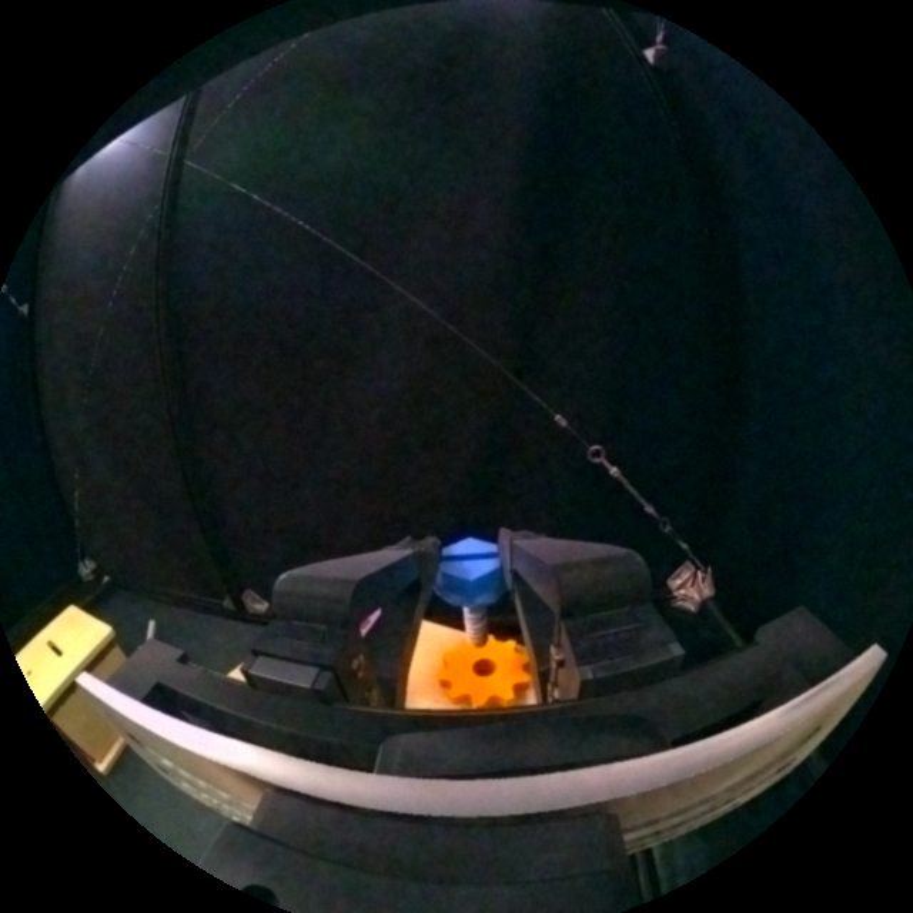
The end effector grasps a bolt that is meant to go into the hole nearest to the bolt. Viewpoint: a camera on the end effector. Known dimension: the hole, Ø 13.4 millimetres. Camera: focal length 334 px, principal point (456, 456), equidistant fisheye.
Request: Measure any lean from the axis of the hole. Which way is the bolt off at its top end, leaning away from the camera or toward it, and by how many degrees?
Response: Toward the camera, 7°
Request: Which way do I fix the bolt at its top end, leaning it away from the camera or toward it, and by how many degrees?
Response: Away from the camera, 7°
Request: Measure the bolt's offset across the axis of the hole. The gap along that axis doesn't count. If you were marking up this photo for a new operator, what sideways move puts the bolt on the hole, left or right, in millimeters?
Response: Right, 2 mm
